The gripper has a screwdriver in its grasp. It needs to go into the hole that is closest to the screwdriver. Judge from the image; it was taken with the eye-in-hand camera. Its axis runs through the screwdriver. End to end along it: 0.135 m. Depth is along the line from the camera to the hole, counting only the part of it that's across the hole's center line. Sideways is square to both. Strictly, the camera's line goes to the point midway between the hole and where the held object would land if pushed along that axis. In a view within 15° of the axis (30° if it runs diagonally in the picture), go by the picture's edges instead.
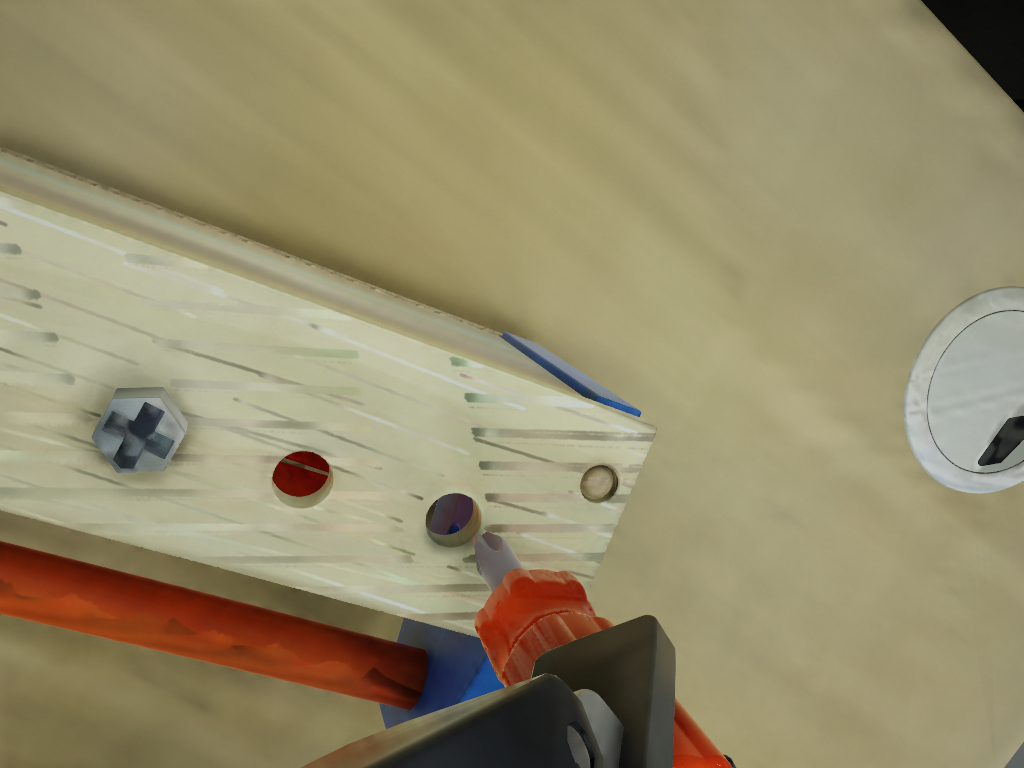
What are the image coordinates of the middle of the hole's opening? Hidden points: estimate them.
(453, 520)

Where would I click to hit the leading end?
(482, 540)

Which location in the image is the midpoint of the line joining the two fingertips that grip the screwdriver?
(636, 718)

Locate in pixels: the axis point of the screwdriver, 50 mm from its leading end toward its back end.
(528, 612)

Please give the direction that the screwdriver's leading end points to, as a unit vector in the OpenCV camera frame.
[-0.22, -0.16, 0.96]

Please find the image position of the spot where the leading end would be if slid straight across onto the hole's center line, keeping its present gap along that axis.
(455, 524)

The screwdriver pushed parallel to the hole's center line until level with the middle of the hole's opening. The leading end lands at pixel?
(479, 536)

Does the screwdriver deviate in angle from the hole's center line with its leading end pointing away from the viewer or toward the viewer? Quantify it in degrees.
Away, 4 deg

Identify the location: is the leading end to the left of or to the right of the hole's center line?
Right

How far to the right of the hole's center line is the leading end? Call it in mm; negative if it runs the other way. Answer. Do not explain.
+3.6

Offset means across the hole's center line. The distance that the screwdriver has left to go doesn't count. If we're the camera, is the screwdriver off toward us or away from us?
away from us

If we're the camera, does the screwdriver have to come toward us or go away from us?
toward us
